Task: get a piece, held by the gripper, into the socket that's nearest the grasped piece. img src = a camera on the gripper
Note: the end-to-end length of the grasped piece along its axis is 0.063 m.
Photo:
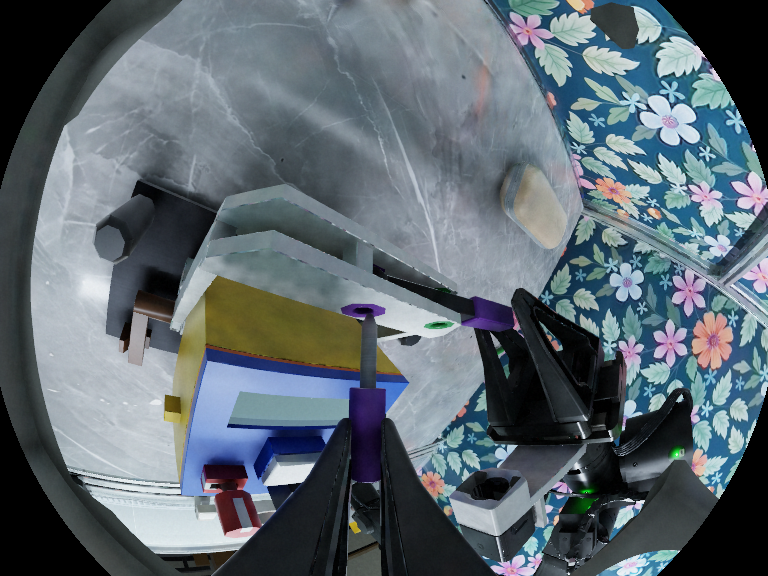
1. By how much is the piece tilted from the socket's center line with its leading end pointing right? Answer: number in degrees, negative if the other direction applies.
1.5

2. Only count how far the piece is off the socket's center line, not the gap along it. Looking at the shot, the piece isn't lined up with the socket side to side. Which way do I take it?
Left

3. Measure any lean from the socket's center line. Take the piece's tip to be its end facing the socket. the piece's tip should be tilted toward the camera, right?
no

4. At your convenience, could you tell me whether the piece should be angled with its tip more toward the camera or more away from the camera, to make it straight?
Away
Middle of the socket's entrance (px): (363, 311)
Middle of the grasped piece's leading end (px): (369, 313)
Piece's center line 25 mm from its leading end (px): (368, 379)
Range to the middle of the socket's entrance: 10.6 cm
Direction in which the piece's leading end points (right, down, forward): [0.02, -0.94, 0.33]
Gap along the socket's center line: 1 mm
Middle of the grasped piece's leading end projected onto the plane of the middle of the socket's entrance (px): (369, 311)
